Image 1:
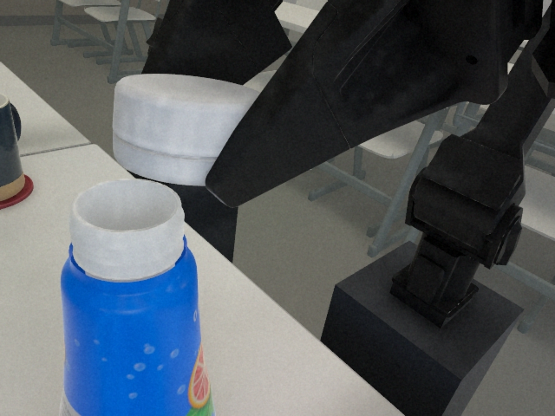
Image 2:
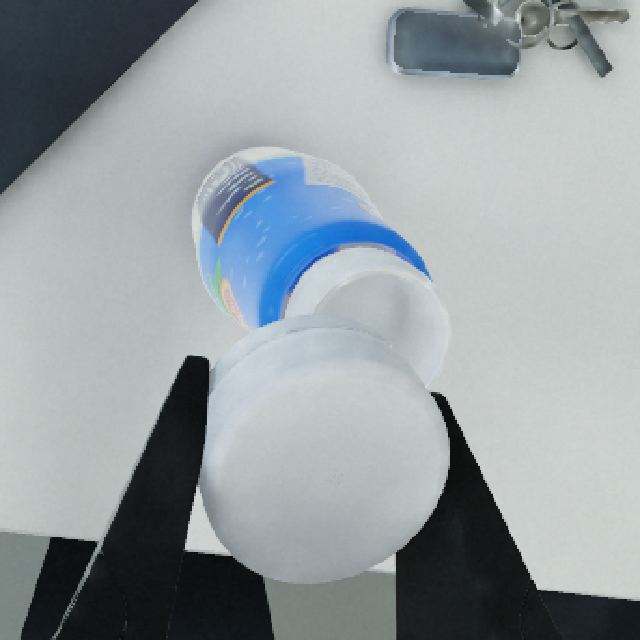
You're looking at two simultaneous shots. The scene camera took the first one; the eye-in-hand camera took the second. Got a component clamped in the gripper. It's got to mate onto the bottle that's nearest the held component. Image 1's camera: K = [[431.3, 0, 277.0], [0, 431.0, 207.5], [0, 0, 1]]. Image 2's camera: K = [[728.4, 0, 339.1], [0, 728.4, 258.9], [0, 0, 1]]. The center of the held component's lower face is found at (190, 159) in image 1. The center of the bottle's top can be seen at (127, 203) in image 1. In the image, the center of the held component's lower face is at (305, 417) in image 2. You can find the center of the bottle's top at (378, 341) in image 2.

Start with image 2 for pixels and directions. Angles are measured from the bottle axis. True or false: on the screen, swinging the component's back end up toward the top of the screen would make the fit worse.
False
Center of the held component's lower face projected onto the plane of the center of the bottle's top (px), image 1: (188, 218)
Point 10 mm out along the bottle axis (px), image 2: (391, 356)
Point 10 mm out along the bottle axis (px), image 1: (126, 175)
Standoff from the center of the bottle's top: 19.9 mm

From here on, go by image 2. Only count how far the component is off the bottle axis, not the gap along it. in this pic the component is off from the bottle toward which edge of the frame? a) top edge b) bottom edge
b

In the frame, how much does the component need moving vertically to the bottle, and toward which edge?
7.1 mm, toward the top edge
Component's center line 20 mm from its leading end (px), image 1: (195, 87)
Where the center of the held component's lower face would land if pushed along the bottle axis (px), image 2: (289, 380)
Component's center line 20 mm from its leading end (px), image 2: (334, 480)
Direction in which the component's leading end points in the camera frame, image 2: [-0.27, -0.29, 0.92]

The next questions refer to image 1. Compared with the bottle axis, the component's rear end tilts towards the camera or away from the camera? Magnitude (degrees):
Away, 7°
